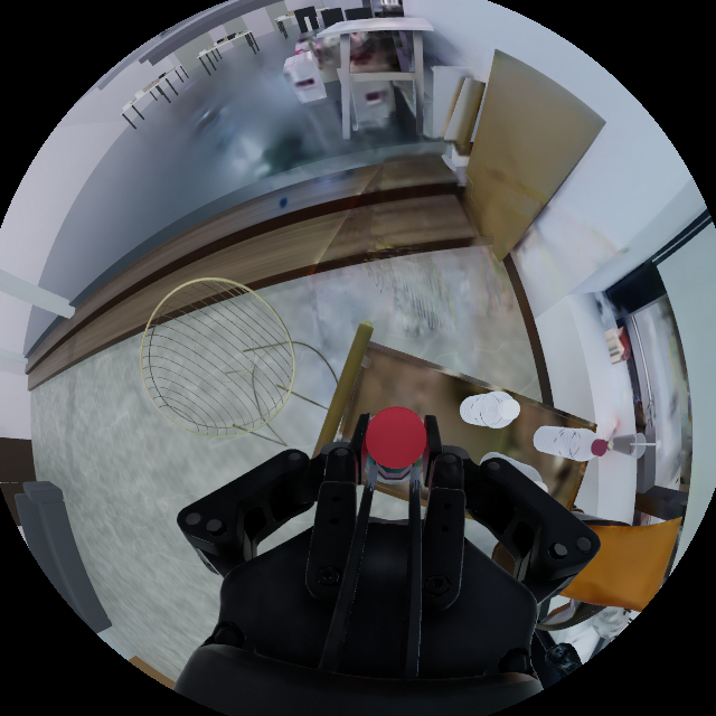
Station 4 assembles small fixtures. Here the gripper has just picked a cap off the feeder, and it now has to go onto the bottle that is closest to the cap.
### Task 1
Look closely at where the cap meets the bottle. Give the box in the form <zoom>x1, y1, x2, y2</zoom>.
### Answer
<zoom>320, 330, 480, 490</zoom>
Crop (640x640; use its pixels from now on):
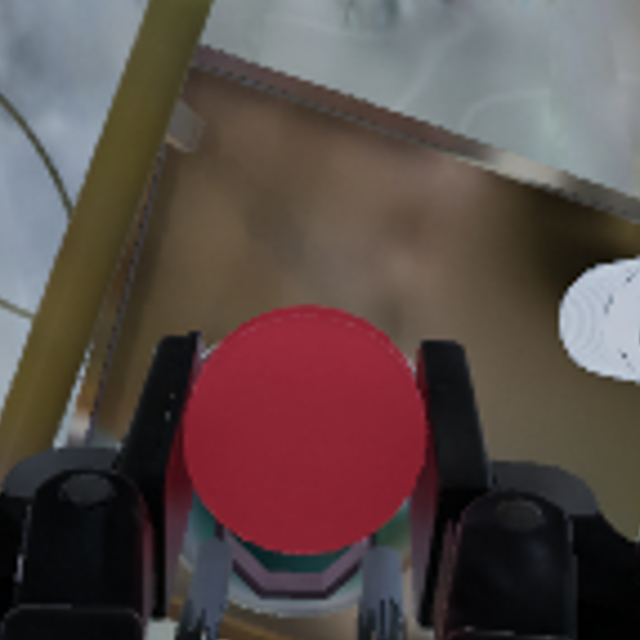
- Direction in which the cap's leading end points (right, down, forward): [0.15, 0.20, 0.97]
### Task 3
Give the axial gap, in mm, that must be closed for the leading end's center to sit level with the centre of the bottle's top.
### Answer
Can't tell exactly from nearly end-on: probably 0 to 14 mm. A side view would settle it.
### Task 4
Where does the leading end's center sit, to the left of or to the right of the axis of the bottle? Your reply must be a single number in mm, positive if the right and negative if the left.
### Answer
1.2
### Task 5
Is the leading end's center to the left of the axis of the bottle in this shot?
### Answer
No
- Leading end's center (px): [305, 421]
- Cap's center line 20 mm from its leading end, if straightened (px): [303, 437]
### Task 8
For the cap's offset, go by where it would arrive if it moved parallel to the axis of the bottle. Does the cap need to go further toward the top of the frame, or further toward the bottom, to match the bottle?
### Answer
Further toward the bottom
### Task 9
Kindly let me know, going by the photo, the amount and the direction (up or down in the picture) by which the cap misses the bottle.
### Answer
Up, 16.0 mm
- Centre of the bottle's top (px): [297, 522]
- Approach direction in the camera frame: [0.16, 0.19, 0.97]
